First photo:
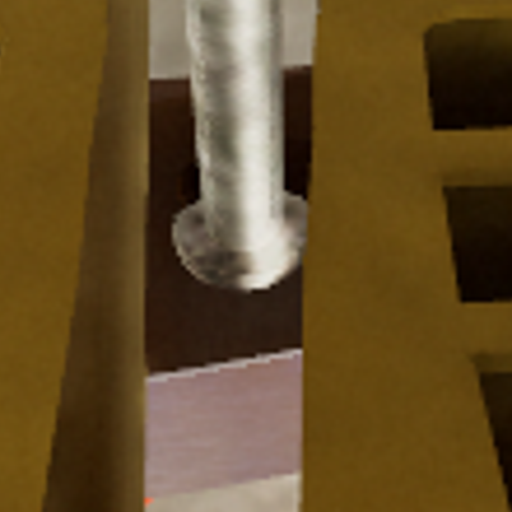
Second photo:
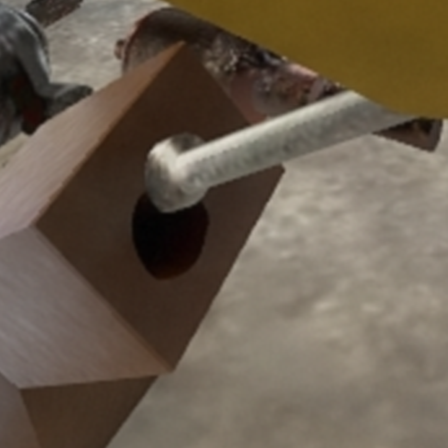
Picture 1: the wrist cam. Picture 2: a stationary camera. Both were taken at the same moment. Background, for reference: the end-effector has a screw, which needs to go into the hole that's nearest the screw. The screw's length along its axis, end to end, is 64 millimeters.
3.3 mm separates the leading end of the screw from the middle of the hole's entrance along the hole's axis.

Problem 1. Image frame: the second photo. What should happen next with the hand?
Shift the screw 5.6 mm toward the bottom of the picture. Then slide it straight in.
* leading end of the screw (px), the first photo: (246,246)
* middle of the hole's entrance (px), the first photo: (267,196)
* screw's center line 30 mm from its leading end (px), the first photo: (237,45)
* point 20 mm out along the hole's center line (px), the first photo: (258,78)
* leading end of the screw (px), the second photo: (169,174)
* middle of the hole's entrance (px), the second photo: (169,228)
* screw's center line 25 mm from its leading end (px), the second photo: (354,109)
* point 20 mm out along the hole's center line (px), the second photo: (305,182)
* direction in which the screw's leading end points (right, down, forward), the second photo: [-0.66, 0.20, 0.72]
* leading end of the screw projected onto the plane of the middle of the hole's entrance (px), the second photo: (151,182)
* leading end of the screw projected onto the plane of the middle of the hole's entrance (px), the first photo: (248,262)
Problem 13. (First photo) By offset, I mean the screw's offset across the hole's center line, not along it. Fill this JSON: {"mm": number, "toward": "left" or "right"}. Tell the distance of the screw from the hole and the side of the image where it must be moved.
{"mm": 1.8, "toward": "right"}
